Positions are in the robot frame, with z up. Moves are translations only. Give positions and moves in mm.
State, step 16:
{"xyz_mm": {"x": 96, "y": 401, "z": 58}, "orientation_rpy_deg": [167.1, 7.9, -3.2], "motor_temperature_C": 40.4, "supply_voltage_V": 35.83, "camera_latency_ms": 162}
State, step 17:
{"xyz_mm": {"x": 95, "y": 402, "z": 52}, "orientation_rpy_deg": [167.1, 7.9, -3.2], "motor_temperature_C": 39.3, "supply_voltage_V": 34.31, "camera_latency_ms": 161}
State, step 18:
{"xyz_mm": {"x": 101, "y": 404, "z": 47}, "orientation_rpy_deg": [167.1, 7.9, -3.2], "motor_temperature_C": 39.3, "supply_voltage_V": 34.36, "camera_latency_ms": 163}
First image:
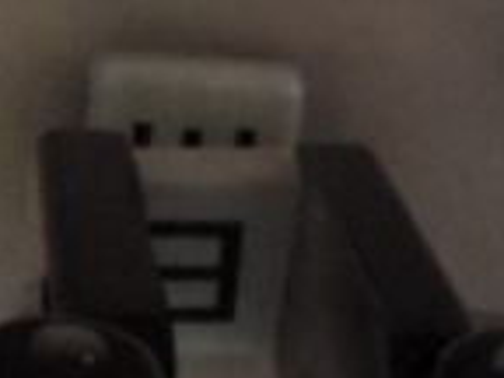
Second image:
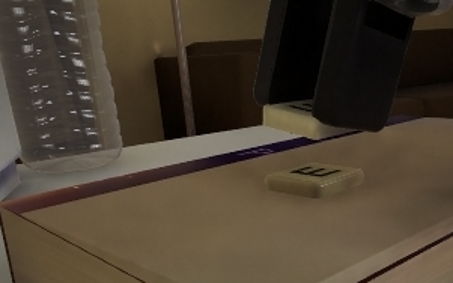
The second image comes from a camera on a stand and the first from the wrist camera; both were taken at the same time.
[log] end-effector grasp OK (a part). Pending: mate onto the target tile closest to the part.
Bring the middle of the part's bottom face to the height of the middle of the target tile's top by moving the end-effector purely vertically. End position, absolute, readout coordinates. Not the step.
{"x": 101, "y": 404, "z": 36}

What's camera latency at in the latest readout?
163 ms
